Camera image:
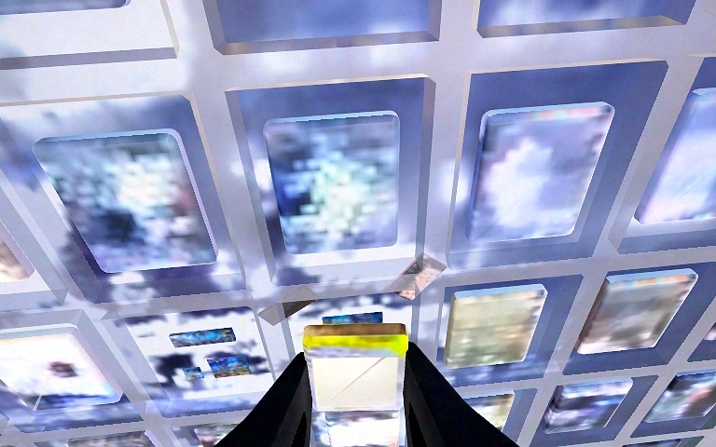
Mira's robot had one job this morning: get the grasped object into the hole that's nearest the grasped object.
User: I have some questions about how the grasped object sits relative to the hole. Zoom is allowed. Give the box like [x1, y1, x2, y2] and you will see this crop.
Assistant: [220, 187, 480, 447]
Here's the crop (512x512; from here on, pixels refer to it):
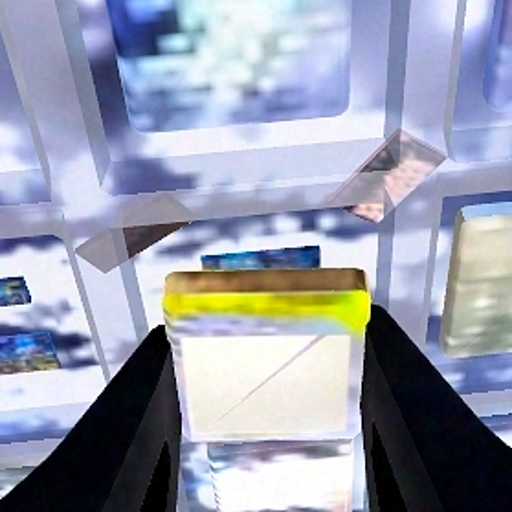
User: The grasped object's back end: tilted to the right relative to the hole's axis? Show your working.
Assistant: Leading end at (268, 343)
10 mm back along its center line: (269, 409)
If it were straight, that would be at (275, 410)
The difference has a component of 6.2 px to the left
At about 7.7 px/mm, that's 6.2 / 7.7 = 0.8 mm
Its back end leans asin(0.8 / 10) = 5° that way, so its leading end points to the right
So: no
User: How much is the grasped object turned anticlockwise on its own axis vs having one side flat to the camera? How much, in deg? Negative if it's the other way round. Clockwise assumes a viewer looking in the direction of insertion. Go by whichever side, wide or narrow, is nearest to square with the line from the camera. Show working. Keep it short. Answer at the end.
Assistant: Across its leading end, its midline runs from (175, 345) to (362, 341)
Square to the camera, that would run from (175, 343) to (362, 343)
So it's rolled about 1° anticlockwise
So: 1
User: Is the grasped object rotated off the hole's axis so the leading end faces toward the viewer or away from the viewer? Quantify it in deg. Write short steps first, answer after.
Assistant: If it were straight, the grasped object would be seen about 55° from end-on
It's seen about 54° from end-on
Its back end leans 55 - 54 = 1° toward the viewer, so its leading end points away from the viewer
So: away, 1 degree
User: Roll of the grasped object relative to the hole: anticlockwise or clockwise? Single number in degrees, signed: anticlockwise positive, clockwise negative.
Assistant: -1
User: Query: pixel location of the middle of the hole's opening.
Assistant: (263, 327)
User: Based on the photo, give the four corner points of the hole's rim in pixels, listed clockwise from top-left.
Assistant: (109, 228), (396, 200), (381, 403), (157, 427)
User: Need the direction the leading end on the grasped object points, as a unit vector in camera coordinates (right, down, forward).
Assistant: [0.00, -0.56, 0.83]
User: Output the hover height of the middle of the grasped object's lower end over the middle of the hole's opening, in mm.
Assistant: 3.2 mm
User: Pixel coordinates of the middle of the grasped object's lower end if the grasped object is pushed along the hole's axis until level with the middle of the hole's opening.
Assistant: (267, 324)
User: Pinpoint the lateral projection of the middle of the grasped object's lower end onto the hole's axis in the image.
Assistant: (265, 346)
